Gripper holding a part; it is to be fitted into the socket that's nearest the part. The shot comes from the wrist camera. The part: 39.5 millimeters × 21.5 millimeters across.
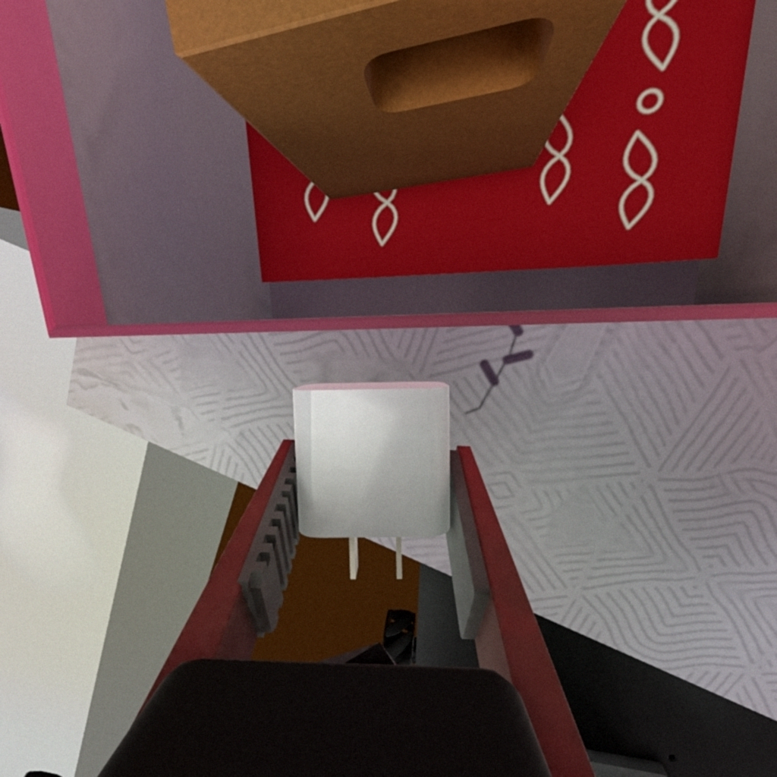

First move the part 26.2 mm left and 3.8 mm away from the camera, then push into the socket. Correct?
No. That move goes the wrong way. Swing the part's back end 4 degrees right and 6 degrees away from the camera, pivoting on its leading end. Twist it 9 degrees counterclockwise, as seen from its back end. Shift the part 26.2 mm right and 3.8 mm away from the camera. Then slide it straight in.
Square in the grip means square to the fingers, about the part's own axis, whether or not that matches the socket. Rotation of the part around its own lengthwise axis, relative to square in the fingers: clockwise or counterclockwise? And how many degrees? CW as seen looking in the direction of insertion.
Counterclockwise, 1 degree
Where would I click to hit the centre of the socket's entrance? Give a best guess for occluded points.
x=454, y=72
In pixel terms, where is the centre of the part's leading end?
x=372, y=385
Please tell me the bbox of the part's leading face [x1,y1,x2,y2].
[286, 381, 453, 390]
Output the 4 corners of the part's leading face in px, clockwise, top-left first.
x=286, y=390, x=308, y=383, x=441, y=381, x=453, y=387
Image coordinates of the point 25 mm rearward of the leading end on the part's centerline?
x=374, y=476
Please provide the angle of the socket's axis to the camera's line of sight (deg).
61 degrees
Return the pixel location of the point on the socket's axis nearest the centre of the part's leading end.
x=469, y=375
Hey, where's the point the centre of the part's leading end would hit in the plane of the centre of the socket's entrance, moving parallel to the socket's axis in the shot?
x=339, y=80
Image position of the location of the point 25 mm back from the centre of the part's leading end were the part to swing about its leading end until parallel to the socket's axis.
x=381, y=472
